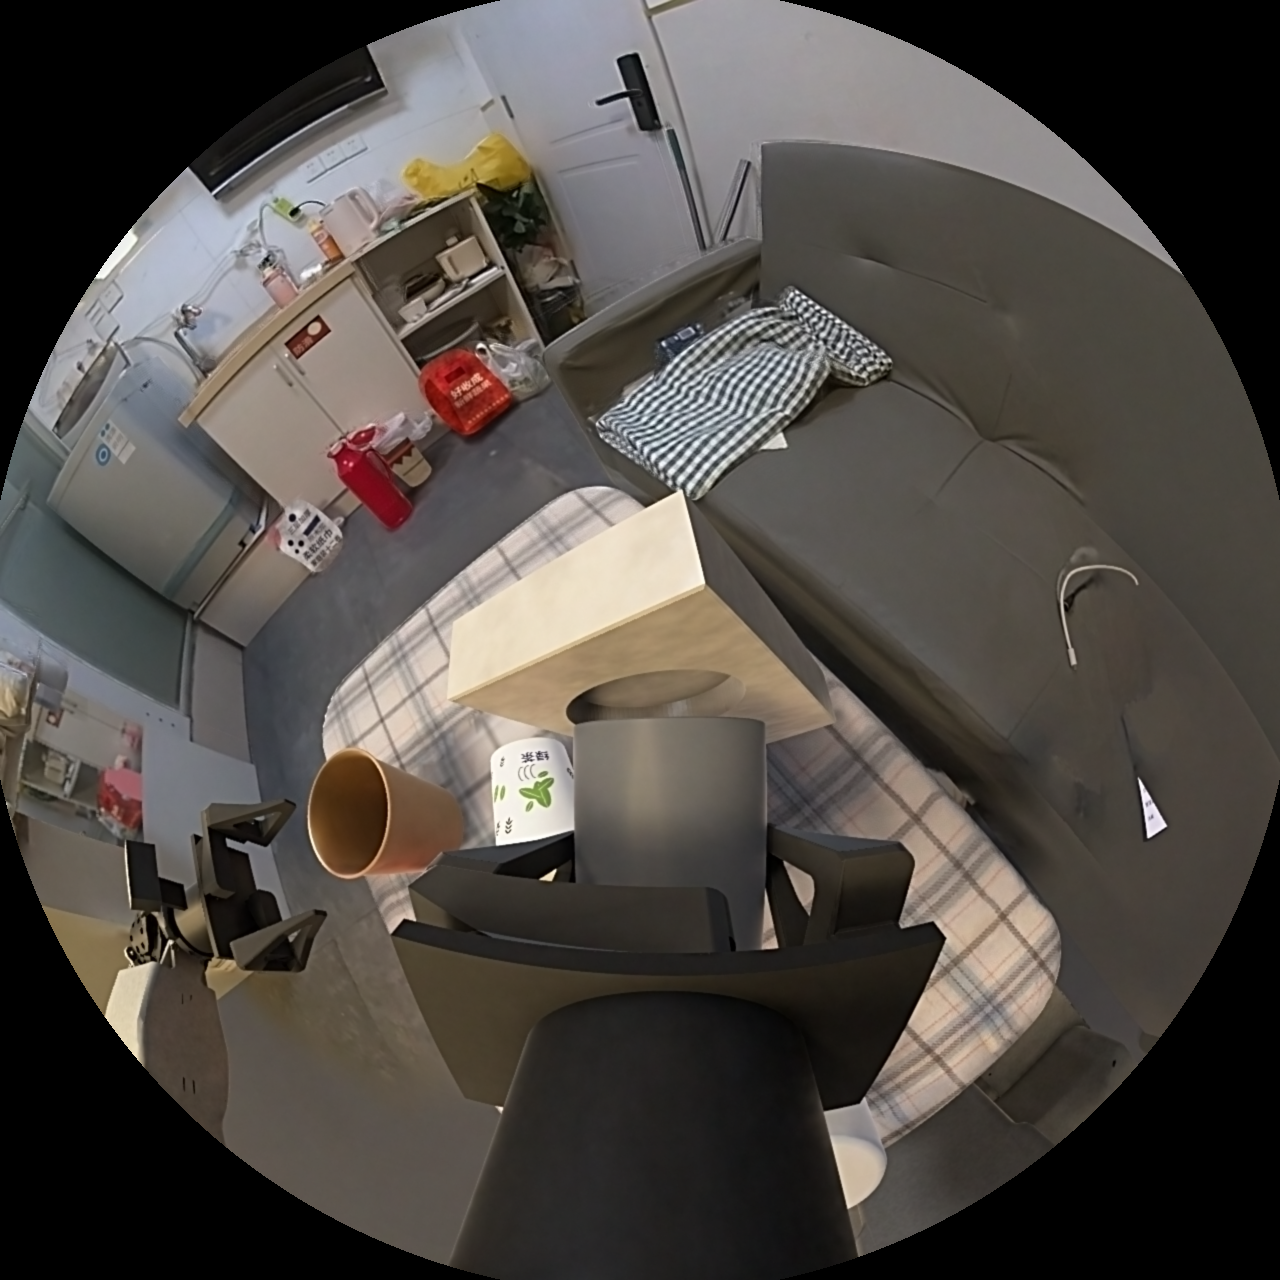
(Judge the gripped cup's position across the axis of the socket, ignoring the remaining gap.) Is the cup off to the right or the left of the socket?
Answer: It's off to the right.
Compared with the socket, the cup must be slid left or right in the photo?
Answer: Left
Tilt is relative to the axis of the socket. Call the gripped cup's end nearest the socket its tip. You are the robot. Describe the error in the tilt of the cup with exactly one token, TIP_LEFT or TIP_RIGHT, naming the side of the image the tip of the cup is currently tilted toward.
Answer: TIP_RIGHT
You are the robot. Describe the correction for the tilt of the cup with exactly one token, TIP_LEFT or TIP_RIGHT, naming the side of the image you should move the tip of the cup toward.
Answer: TIP_LEFT
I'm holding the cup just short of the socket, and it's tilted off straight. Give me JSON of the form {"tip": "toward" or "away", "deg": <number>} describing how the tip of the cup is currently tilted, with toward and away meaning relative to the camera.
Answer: {"tip": "toward", "deg": 11}
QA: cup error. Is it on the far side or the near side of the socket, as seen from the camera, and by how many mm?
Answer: Near side, 8 mm
